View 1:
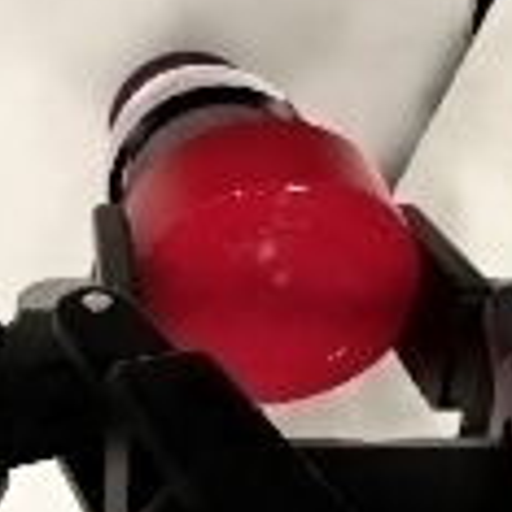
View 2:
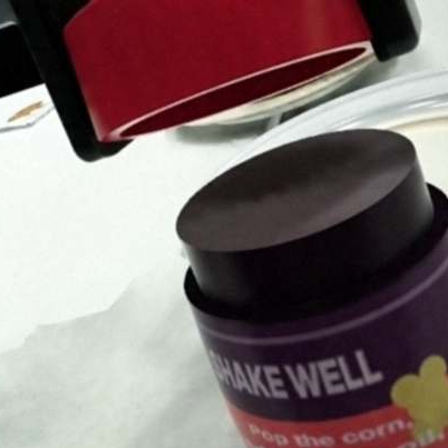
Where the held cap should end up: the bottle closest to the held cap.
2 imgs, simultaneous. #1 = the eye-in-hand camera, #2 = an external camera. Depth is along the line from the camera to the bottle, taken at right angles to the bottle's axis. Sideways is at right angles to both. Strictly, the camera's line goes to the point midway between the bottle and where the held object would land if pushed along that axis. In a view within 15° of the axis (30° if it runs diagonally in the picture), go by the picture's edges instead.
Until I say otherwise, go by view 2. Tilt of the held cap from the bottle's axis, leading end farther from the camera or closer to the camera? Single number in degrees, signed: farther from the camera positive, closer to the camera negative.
-21.3
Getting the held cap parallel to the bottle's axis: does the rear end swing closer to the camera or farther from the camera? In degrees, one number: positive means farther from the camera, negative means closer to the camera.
-21.3
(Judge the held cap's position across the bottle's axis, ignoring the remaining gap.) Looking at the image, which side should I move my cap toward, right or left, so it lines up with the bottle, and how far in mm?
Right, 2.6 mm
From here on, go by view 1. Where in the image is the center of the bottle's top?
(224, 207)
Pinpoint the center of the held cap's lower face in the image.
(251, 235)
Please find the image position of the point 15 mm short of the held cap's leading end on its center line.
(267, 287)
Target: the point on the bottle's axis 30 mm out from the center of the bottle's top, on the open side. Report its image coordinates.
(245, 249)
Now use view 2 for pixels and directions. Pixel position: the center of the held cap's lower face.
(240, 94)
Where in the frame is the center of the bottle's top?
(290, 186)
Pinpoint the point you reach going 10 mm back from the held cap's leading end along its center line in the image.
(221, 37)
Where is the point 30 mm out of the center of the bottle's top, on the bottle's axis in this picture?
(231, 23)
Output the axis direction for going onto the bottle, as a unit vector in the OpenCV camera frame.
[0.39, 0.85, 0.35]
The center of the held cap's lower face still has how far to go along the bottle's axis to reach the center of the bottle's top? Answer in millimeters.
17.9 mm
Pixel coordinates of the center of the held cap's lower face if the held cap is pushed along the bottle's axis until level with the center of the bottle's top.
(275, 188)
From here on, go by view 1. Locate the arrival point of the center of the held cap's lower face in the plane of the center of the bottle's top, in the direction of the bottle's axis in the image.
(239, 211)
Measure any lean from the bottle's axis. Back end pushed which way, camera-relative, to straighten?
Toward the camera.
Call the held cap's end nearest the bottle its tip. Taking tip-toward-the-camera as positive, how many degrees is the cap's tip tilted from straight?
20.3 degrees
